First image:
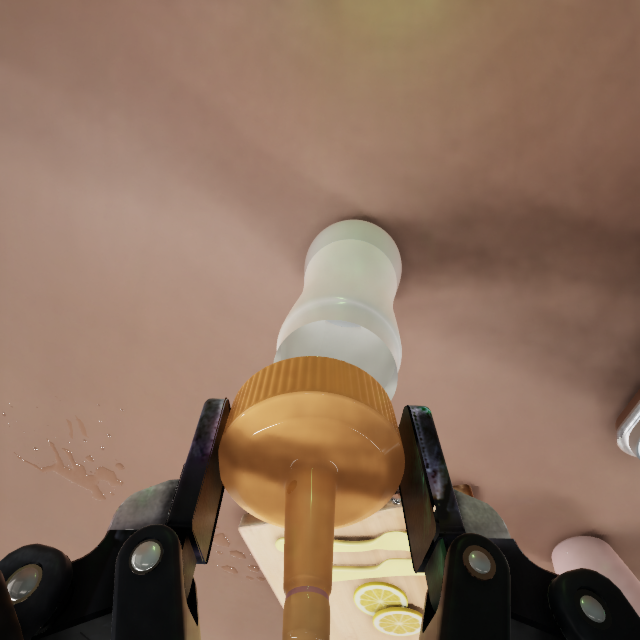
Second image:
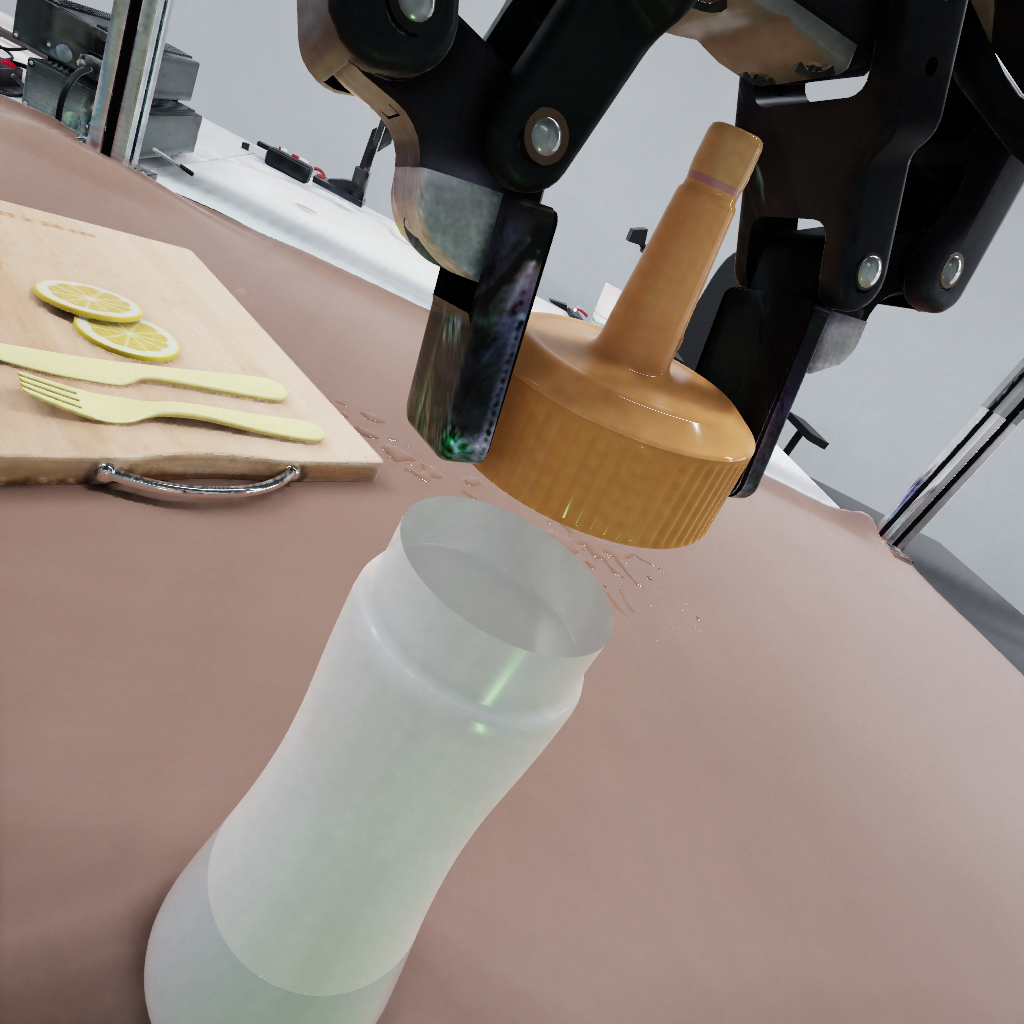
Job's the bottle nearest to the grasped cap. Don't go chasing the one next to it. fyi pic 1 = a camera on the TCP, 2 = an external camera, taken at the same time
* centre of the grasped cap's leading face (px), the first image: [312, 426]
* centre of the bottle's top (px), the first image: [337, 359]
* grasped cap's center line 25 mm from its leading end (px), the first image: [310, 490]
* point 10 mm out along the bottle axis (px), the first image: [334, 371]
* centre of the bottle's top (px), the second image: [481, 616]
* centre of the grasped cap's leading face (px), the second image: [580, 463]
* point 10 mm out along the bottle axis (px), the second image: [503, 581]
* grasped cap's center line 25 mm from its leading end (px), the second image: [638, 342]
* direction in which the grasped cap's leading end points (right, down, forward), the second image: [-0.35, 0.81, 0.47]
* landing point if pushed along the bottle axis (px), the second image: [492, 605]
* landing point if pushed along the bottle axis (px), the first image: [325, 366]
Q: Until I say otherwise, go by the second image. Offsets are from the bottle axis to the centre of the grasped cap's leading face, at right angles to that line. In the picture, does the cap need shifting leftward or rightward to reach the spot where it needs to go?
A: It needs shifting leftward.
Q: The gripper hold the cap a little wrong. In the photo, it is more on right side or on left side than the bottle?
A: Right side
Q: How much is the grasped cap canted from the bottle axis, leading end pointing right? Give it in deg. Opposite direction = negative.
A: 5.9
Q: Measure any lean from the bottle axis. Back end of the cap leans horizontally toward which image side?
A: Left
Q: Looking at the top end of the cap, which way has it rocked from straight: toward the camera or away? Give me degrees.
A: Toward the camera, 4.1°
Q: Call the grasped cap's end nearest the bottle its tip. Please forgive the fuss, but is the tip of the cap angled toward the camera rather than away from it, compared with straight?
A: No
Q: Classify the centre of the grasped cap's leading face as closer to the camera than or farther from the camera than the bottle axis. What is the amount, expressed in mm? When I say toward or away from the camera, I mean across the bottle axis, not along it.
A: 6.1 mm farther
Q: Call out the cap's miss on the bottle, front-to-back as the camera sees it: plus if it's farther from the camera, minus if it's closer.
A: +6.1 mm
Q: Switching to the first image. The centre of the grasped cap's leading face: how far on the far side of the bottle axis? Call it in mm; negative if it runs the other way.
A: 4.6
